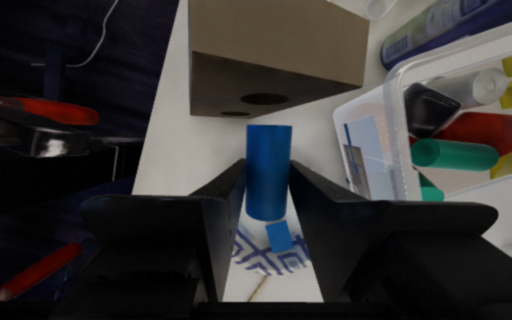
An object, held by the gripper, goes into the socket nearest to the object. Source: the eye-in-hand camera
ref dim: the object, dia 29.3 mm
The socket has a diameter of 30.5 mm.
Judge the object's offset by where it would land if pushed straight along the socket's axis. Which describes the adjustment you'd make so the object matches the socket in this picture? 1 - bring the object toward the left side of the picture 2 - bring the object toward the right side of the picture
1

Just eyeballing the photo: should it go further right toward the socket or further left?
It should go further left.

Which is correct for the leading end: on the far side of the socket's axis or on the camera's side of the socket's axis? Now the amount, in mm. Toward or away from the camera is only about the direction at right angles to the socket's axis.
Hard to tell from this view: probably between 5.0 mm to the camera's side and 7.0 mm to the far side. I'd look again from closer, or from another side.

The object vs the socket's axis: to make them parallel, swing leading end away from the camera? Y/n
Yes
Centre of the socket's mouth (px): (264, 100)
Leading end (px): (269, 125)
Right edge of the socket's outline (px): (288, 100)
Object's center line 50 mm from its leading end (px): (266, 197)
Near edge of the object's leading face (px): (269, 124)
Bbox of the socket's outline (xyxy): [239, 93, 289, 105]
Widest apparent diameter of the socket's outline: 49 px
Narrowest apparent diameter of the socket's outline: 12 px
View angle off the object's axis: 89°
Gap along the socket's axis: 15.3 mm
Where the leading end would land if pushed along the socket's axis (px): (269, 100)
